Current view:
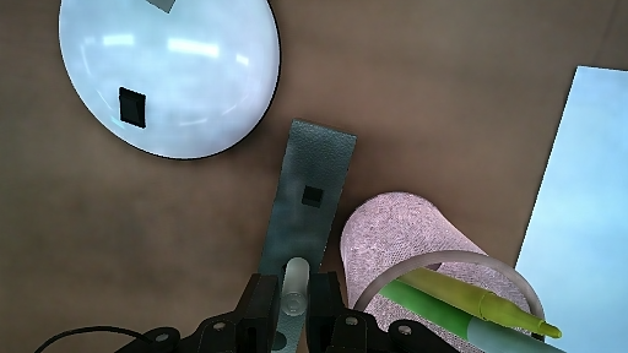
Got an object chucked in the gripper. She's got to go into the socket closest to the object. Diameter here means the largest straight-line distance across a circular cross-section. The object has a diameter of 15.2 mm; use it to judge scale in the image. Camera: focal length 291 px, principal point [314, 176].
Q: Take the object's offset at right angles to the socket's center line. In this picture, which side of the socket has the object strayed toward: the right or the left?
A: It has strayed toward the right.

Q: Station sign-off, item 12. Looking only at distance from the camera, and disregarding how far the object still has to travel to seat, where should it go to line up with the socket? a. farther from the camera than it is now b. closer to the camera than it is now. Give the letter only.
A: a

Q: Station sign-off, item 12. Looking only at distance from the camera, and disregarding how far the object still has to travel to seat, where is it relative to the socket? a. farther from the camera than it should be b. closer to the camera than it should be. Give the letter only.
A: b
